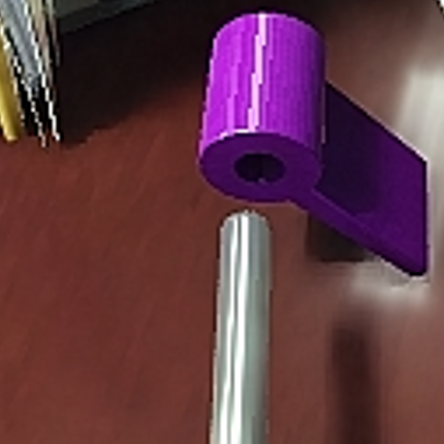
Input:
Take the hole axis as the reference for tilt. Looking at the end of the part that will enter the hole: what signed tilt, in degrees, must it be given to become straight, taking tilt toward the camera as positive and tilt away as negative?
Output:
8°
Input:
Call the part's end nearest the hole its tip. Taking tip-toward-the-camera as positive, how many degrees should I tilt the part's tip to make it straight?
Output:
8 degrees
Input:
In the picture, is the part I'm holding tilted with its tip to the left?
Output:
Yes
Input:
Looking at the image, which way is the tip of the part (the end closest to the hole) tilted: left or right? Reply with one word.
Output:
left
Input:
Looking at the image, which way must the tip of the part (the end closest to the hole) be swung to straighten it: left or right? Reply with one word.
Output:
right
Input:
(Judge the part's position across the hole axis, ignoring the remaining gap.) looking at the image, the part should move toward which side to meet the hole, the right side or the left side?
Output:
the right side
